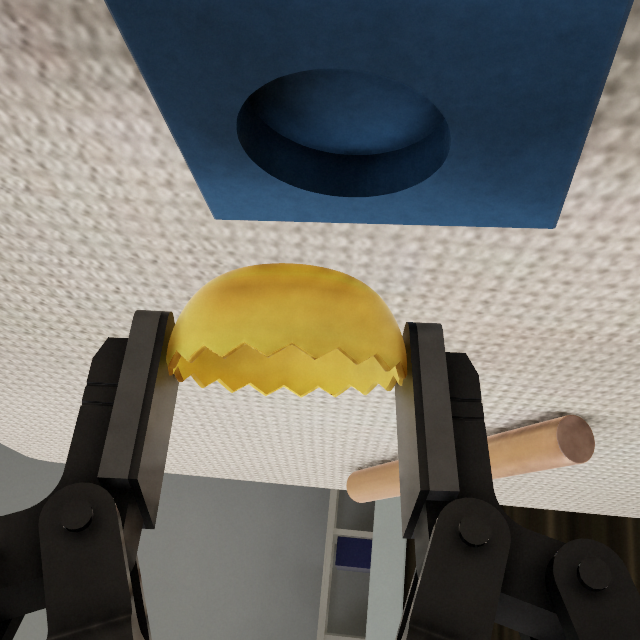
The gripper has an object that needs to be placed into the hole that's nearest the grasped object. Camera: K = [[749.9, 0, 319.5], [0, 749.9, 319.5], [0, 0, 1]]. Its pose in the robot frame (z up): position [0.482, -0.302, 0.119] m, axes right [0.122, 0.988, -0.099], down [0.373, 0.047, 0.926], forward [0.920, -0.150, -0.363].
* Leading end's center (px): [291, 280]
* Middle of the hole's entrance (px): [342, 141]
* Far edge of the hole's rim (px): [334, 196]
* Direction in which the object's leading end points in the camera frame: [0.03, -0.97, 0.24]
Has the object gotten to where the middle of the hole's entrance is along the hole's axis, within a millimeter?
No
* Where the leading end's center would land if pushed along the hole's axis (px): [308, 138]
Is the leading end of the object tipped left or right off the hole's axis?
Left
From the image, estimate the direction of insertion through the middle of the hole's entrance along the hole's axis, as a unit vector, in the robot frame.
[0.00, 0.00, -1.00]
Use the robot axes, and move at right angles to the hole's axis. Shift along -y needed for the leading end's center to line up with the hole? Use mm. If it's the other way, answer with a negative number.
-8
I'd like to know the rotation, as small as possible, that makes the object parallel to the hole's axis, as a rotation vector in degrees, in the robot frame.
[3, -8, 0]
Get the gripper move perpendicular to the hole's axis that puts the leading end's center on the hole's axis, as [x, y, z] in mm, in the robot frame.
[1.0, 7.5, 0.0]
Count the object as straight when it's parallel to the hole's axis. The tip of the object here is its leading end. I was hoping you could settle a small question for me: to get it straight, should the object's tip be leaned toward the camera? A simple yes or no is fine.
No
